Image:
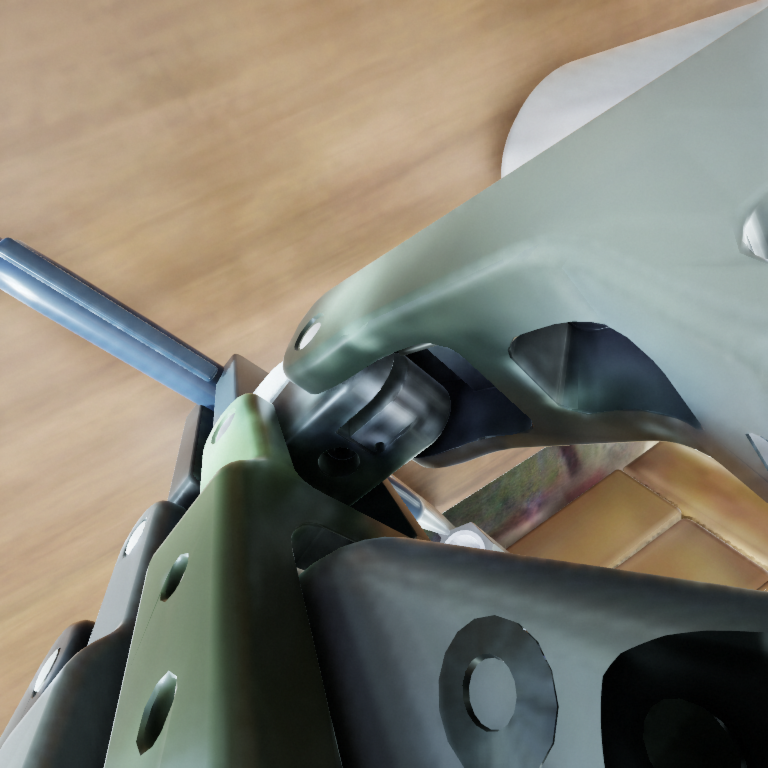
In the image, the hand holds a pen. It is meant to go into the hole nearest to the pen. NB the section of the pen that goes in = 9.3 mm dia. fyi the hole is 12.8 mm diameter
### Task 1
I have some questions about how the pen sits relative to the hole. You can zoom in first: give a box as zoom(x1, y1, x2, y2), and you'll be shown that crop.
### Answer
zoom(380, 460, 510, 590)
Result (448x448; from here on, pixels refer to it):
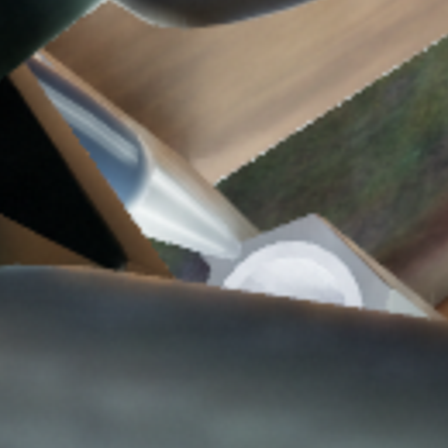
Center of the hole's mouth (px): (283, 328)
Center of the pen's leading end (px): (238, 252)
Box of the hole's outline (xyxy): [221, 257, 348, 403]
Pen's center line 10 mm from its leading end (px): (163, 206)
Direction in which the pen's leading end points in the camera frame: [0.73, 0.55, 0.41]
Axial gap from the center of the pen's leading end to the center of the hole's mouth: 6.0 mm
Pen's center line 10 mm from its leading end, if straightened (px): (179, 209)
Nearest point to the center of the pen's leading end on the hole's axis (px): (250, 305)
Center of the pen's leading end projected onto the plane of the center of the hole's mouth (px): (270, 276)

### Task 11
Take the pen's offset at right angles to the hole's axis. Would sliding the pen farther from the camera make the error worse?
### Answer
Yes

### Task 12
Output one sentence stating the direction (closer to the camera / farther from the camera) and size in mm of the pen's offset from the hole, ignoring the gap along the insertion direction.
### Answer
The pen is 3.9 mm farther from the camera.

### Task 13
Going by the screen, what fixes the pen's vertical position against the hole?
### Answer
Bring it lower

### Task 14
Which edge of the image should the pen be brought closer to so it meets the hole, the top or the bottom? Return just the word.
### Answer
bottom

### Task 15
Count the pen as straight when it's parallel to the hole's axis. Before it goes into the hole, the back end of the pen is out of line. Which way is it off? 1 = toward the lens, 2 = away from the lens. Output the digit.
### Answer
2

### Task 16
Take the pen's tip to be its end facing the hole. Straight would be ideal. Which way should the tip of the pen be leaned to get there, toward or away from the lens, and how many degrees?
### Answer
Away from the lens, 11°
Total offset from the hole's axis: 5.0 mm
